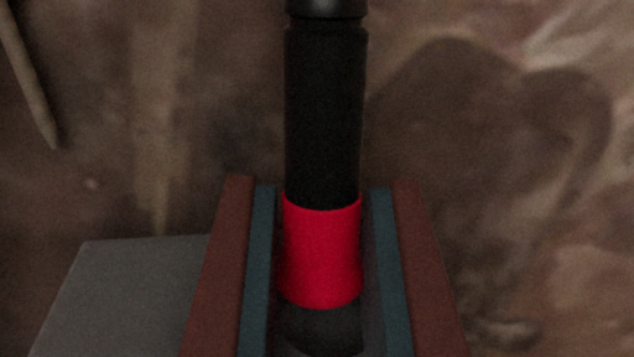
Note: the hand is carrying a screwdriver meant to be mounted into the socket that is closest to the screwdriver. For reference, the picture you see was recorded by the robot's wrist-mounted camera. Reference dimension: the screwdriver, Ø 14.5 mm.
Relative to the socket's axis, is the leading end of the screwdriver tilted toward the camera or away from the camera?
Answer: toward
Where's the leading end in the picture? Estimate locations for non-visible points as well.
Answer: [319, 282]
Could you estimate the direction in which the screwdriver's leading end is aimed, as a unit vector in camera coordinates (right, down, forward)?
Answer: [-0.02, 0.91, 0.42]
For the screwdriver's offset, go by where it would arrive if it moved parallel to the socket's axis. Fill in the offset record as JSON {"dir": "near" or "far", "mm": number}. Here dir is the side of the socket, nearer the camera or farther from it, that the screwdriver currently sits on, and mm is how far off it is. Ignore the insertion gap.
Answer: {"dir": "far", "mm": 4.1}
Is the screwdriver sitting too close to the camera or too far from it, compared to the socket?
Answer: Too far
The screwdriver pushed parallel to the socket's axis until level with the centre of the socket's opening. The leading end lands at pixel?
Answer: [319, 301]
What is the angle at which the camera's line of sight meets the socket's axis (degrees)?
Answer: 46 degrees
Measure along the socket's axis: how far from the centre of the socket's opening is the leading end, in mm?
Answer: 4.1 mm
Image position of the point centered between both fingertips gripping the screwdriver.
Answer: [320, 236]
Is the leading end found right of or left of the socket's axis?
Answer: left
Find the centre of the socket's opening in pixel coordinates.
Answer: [330, 320]
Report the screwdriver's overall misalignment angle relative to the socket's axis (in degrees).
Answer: 4 degrees
